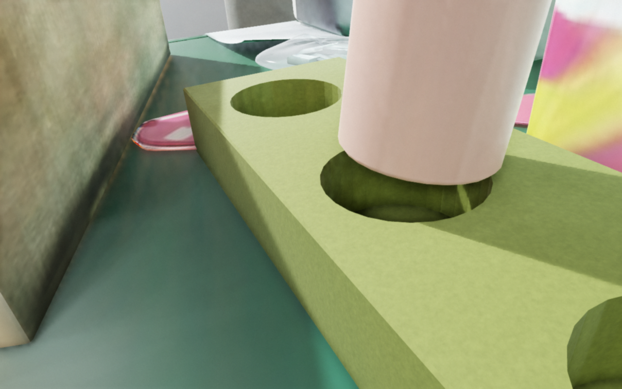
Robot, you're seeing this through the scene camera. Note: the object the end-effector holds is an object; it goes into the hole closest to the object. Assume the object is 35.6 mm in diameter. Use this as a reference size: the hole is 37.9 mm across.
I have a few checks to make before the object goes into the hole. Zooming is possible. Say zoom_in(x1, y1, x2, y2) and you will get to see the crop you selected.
zoom_in(240, 0, 620, 380)
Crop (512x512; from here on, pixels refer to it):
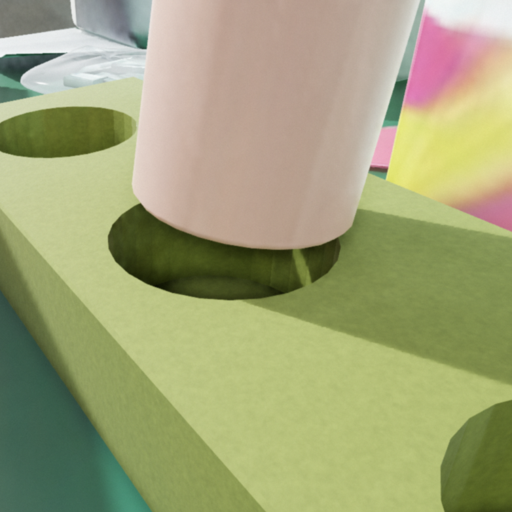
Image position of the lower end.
(238, 202)
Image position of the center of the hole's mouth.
(220, 235)
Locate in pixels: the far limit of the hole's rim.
(223, 188)
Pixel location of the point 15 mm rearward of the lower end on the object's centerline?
(256, 112)
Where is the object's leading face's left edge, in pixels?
(132, 186)
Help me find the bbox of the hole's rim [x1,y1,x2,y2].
[108, 188, 339, 299]
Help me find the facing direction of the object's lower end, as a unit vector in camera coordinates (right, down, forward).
[-0.08, 0.88, 0.47]
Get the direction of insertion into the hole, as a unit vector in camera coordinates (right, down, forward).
[0.06, 0.85, 0.52]
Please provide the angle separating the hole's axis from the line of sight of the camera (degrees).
61
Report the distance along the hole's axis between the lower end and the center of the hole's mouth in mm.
5 mm
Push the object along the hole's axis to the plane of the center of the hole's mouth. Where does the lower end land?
(236, 231)
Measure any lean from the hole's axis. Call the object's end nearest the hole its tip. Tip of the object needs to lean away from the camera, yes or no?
Yes
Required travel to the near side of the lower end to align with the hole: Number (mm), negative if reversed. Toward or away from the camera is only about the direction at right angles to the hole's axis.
2
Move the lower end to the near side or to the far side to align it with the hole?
near side
